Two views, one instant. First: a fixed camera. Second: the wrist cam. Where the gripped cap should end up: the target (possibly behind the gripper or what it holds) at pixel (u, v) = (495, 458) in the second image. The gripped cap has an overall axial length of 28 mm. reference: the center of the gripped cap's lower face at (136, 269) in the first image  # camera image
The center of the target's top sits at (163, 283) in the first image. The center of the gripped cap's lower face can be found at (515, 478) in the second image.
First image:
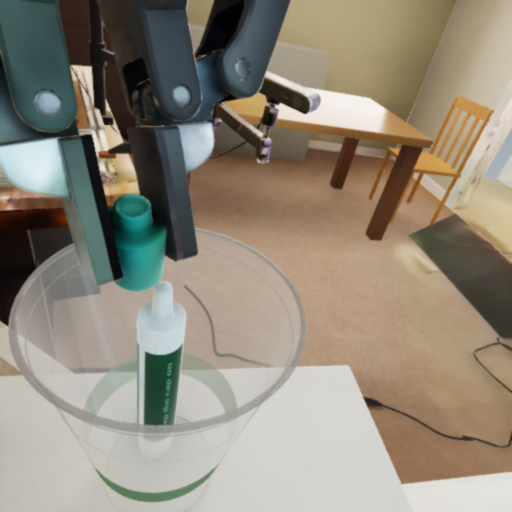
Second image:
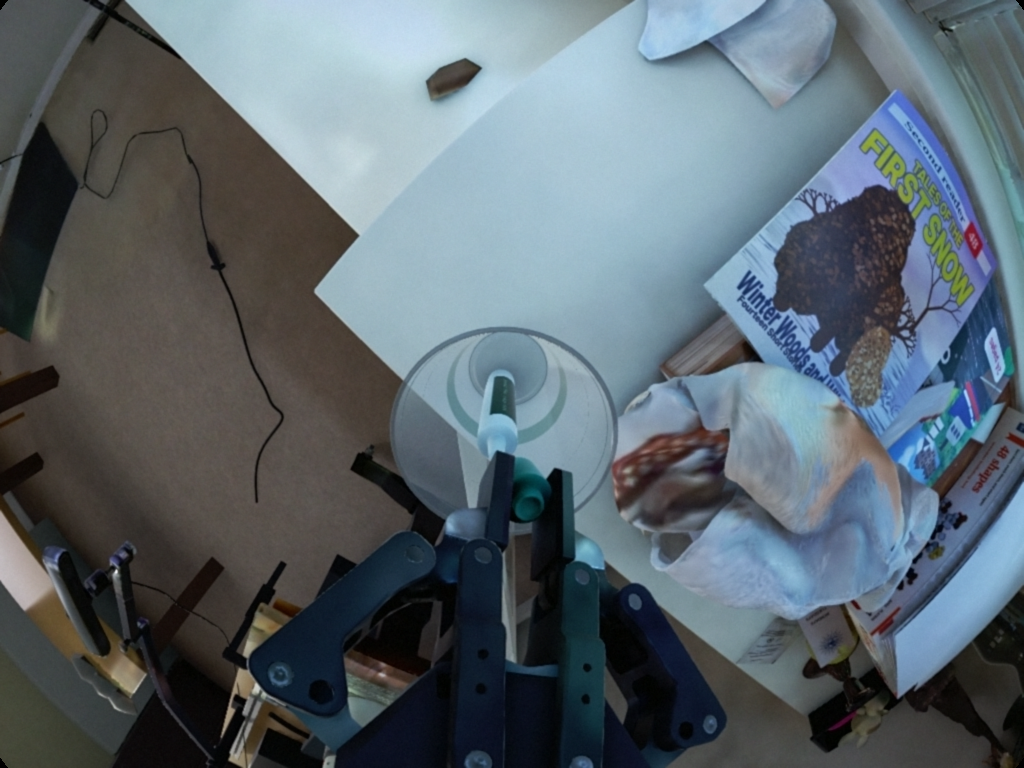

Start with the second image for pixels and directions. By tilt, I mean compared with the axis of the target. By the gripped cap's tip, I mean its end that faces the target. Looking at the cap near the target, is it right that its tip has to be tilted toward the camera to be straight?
Yes

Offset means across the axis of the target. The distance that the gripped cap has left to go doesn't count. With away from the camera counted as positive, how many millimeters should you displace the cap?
-4 mm

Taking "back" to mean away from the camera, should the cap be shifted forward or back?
forward

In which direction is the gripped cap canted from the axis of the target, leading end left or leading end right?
Left
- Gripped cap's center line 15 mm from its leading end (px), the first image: (134, 237)
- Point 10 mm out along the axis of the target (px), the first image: (165, 260)
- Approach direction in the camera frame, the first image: [-0.18, 0.80, 0.57]
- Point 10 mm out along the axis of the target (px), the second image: (494, 470)
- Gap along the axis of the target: 8 mm
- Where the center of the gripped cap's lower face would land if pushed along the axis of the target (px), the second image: (515, 468)
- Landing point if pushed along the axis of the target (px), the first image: (136, 287)

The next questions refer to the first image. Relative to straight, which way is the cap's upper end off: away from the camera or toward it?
Its upper end is off toward the camera.

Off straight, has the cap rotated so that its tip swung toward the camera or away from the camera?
Away from the camera
